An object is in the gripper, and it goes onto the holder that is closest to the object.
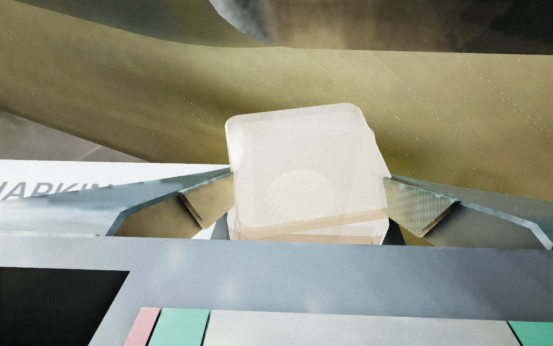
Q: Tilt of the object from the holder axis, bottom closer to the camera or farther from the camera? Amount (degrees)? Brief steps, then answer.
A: Bottom at (305, 166)
10 mm back along its center line: (307, 140)
If it were straight, that would be at (307, 139)
The difference has a component of 0.3 px closer to the camera
At about 2.86 px/mm, that's 0.3 / 2.86 = 0.1 mm
Its upper end leans asin(0.1 / 10) = 1° that way, so its bottom points farther from the camera
=> 1° farther

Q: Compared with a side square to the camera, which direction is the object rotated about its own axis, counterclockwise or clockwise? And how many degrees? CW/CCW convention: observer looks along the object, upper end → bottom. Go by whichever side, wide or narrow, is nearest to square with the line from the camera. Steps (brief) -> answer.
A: Across its bottom, its midline runs from (230, 176) to (376, 157)
Square to the camera, that would run from (231, 159) to (380, 173)
So it's rolled about 17° counterclockwise
=> 17° counterclockwise

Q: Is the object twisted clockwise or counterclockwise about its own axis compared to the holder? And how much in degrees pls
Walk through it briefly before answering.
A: Across its bottom, its midline runs from (230, 176) to (376, 157)
Matched to the holder, that would run from (231, 163) to (380, 168)
So it's rolled about 12° counterclockwise
=> 12° counterclockwise

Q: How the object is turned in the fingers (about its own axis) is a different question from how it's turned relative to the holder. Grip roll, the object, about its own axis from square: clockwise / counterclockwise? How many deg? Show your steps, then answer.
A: Across its bottom, its midline runs from (230, 176) to (376, 157)
Square in the fingers, that would run from (231, 163) to (380, 169)
So it's rolled about 12° counterclockwise
=> 12° counterclockwise
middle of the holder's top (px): (307, 171)
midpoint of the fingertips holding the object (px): (303, 187)
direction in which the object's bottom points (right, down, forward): [-0.01, 0.64, 0.77]
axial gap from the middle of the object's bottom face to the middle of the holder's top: 1.8 mm
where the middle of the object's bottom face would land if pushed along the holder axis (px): (304, 170)
